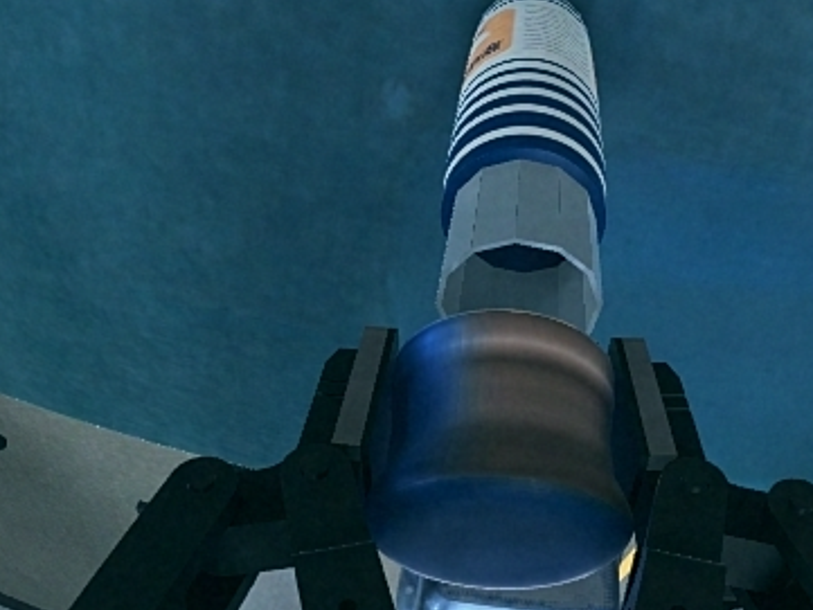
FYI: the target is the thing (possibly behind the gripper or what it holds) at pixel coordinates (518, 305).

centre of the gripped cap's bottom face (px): (503, 383)
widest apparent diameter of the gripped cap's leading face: 220 px
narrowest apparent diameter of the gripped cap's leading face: 133 px
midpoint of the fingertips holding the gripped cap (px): (502, 378)
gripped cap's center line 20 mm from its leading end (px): (499, 464)
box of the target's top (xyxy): [436, 238, 602, 361]
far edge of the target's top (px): (515, 361)
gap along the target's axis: 27.7 mm
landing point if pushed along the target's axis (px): (509, 296)
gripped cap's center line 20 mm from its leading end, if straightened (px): (498, 460)
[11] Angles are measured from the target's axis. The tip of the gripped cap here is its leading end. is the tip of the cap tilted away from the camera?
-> no
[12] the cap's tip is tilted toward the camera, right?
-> yes
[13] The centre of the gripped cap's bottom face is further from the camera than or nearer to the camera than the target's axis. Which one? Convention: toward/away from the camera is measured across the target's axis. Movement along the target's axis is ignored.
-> nearer
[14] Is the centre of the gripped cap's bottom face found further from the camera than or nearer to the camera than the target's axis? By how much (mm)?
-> 2.5 mm nearer
